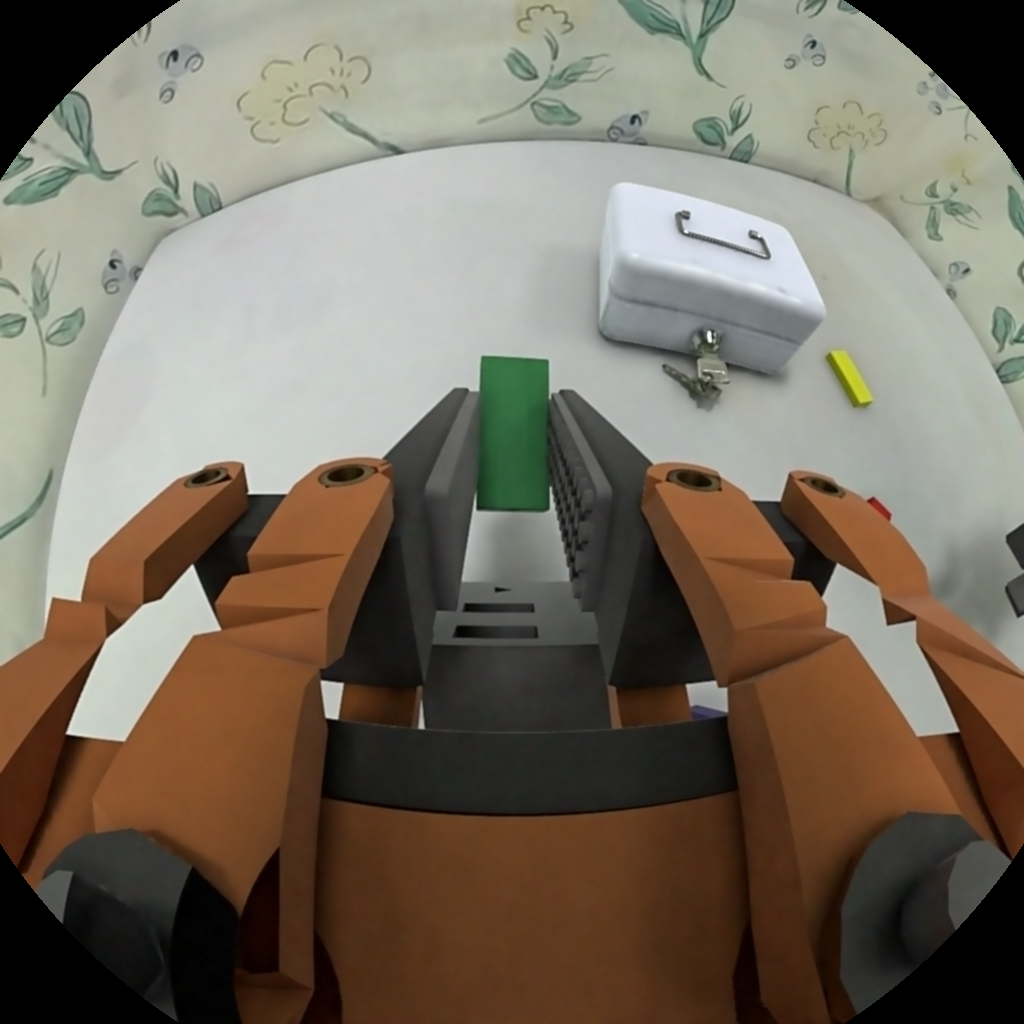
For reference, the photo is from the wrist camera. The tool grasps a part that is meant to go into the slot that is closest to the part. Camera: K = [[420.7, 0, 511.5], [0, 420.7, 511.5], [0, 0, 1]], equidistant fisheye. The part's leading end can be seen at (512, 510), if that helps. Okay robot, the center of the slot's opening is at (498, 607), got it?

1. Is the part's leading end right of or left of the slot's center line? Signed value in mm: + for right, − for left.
4

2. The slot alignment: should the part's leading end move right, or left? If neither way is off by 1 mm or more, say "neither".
left

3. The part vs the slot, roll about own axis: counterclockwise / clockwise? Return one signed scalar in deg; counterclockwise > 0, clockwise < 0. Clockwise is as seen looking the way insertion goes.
6

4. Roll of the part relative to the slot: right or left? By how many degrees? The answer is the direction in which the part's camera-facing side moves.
right, 6°

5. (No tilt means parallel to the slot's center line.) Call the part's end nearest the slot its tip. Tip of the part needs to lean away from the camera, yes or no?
Yes

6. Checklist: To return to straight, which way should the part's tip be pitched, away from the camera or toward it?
The tip should be pitched 11° away from the camera.

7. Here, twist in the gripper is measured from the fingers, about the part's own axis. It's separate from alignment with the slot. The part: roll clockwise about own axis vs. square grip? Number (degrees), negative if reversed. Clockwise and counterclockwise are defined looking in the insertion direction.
-5
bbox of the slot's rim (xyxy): [461, 602, 535, 612]
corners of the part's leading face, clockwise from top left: (476, 508), (550, 510), (545, 513), (475, 511)
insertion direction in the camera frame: [0.00, 1.00, 0.10]
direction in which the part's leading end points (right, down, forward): [-0.01, 1.00, -0.10]
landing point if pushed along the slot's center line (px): (512, 607)
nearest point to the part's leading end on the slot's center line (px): (497, 510)
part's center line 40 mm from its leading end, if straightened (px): (511, 360)
